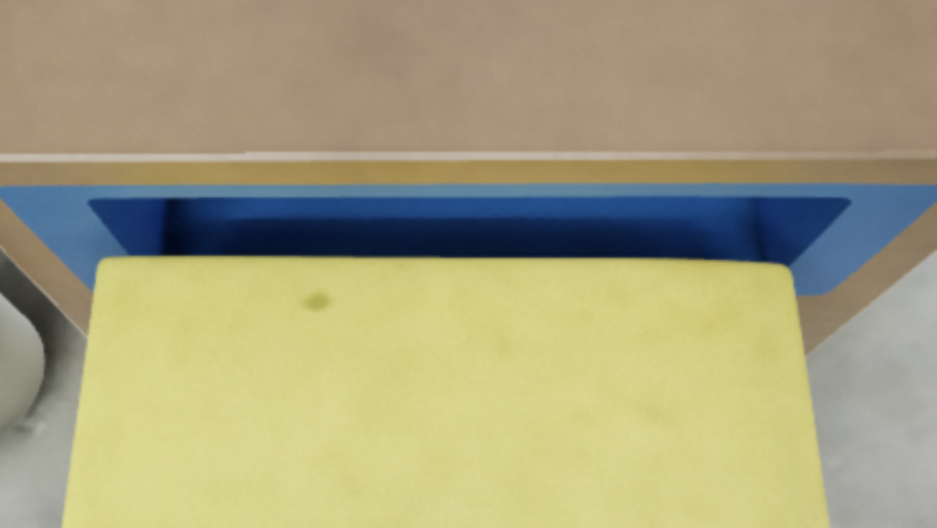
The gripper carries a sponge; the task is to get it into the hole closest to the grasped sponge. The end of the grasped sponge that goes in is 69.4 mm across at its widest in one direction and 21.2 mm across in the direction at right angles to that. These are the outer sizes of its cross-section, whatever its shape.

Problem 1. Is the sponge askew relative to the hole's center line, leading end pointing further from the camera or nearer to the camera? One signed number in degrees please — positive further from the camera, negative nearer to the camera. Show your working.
Leading end at [440, 288]
20 mm back along its center line: [441, 475]
If it were straight, that would be at [443, 474]
The difference has a component of 0.8 px further from the camera
At about 1.88 px/mm, that's 0.8 / 1.88 = 0.4 mm
Its rear end leans asin(0.4 / 20) = 1° that way, so its leading end points nearer to the camera
So: -1
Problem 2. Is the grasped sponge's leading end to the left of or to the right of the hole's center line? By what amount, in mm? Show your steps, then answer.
Leading end at [440, 288], hole at [463, 248]
Gap along the axis ≈ 2.1 mm
Pushed straight in, it lands at [440, 270]
Its miss has a component of 24.0 px to the left
Scale that way ≈ 9.33 px/mm
Offset = 24.0 / 9.33 = 2.6 mm
So: 2.6 mm left
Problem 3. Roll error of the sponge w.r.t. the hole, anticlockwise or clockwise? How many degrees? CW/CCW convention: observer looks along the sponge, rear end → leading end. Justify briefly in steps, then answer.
Across its leading end, its midline runs from [126, 288] to [757, 289]
Matched to the hole, that would run from [126, 287] to [756, 290]
So it's rolled about 0°
So: 0°
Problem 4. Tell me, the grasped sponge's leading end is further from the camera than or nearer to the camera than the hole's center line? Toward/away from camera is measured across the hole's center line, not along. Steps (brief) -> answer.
Leading end at [440, 288], hole at [463, 248]
Gap along the axis ≈ 2.1 mm
Pushed straight in, it lands at [440, 270]
Its miss has a component of 21.9 px further from the camera
Scale that way ≈ 3.64 px/mm
Offset = 21.9 / 3.64 = 6.0 mm
So: further
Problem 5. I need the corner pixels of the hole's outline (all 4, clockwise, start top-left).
[85, 197], [858, 195], [771, 289], [149, 290]
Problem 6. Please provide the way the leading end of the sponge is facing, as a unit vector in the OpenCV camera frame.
[0.01, -0.92, 0.40]
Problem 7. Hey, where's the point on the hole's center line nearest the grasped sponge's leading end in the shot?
[464, 267]
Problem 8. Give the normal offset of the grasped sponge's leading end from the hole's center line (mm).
6.5
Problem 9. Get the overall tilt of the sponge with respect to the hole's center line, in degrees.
1
